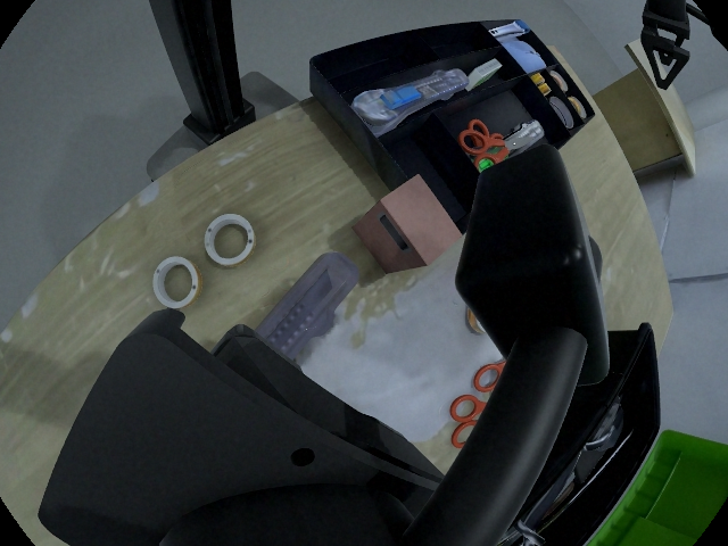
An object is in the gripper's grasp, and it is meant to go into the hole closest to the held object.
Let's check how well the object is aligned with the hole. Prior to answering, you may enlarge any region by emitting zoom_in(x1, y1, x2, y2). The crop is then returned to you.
zoom_in(230, 170, 450, 390)
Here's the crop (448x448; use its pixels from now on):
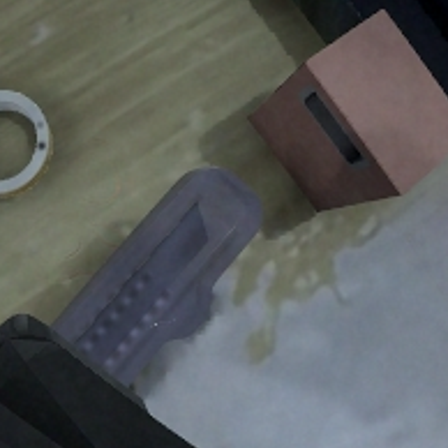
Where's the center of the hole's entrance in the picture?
(332, 129)
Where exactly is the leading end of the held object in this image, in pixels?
(238, 182)
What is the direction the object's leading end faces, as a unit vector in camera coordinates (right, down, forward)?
[0.62, -0.74, 0.25]
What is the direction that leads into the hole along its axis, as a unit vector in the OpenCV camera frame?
[0.76, -0.60, 0.25]
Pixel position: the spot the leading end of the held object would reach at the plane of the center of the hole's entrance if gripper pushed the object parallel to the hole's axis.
(332, 111)
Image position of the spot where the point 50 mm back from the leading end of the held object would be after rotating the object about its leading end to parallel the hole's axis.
(79, 307)
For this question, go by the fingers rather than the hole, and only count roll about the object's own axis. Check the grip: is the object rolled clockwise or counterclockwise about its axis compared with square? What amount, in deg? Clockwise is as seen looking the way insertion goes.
clockwise, 1.5°
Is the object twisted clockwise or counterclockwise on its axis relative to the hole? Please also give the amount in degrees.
clockwise, 15.5°
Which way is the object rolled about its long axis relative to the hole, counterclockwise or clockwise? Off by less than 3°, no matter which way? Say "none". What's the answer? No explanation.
clockwise
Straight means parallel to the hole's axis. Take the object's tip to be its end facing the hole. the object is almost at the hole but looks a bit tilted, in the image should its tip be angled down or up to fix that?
its tip should be angled down.
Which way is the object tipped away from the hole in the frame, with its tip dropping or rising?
rising
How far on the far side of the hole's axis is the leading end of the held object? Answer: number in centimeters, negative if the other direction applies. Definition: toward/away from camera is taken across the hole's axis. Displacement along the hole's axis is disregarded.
-0.68
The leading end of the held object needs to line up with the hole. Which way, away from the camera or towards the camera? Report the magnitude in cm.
away, 0.68 cm
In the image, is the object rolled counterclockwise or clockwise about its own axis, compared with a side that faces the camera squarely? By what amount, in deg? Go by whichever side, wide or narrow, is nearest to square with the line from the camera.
clockwise, 20.3°
